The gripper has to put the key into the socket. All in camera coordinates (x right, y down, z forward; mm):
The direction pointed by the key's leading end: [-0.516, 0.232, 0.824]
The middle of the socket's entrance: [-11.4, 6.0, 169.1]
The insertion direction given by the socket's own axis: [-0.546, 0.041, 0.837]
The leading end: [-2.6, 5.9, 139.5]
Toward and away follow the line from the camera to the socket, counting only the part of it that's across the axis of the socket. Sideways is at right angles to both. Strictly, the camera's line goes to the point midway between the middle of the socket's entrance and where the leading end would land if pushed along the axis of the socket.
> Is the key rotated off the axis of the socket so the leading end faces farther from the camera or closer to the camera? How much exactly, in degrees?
Farther, 1 degree
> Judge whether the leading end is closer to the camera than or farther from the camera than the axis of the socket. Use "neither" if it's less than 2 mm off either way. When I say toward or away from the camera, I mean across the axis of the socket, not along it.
Closer
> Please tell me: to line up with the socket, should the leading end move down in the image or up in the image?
Up
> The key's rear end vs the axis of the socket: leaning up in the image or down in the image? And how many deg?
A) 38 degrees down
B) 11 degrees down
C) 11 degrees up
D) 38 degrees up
C
